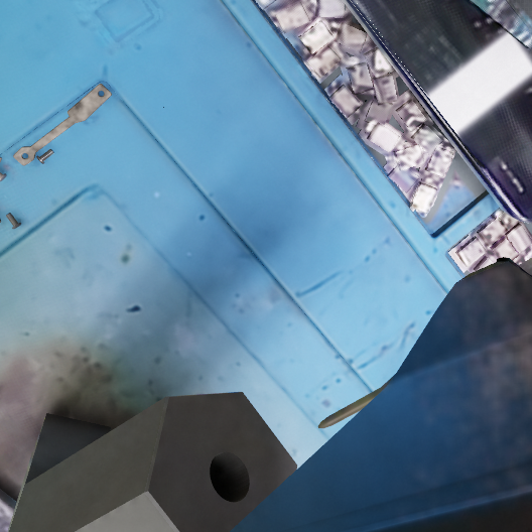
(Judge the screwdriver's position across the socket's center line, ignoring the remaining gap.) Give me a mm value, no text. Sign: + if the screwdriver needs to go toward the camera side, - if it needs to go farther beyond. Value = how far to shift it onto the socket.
5
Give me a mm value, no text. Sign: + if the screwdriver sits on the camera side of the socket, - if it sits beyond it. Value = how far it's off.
-5
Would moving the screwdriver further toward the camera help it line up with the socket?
Yes
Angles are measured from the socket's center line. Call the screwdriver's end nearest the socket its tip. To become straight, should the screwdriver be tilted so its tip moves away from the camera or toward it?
It should be tilted so its tip moves away from the camera.
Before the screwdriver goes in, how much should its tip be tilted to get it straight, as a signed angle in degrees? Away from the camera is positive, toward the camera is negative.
+5°
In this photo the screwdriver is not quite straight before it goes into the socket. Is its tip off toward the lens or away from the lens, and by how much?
Toward the lens, 5°
